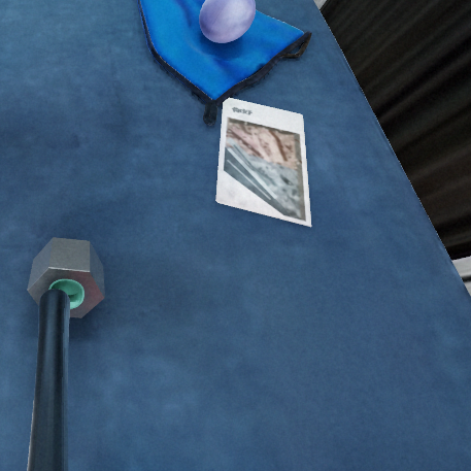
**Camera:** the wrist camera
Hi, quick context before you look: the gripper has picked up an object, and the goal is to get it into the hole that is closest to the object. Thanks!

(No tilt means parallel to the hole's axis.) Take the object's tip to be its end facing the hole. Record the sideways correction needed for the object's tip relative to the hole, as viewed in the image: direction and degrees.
Right, 3°
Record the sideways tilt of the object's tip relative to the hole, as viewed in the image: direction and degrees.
Left, 3°
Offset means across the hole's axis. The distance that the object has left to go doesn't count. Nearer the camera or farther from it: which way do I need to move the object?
Farther from it.
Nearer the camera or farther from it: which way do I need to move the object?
Farther from it.
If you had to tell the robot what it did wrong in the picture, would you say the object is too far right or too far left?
I'd say it's too far left.
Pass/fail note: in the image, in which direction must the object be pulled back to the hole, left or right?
Right
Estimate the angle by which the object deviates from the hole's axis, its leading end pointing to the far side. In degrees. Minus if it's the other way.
1
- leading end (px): (54, 299)
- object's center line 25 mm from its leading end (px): (53, 333)
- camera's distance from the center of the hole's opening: 22.8 cm
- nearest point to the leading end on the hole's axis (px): (65, 302)
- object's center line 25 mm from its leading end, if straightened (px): (51, 334)
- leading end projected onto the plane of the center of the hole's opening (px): (55, 291)
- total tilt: 3 degrees
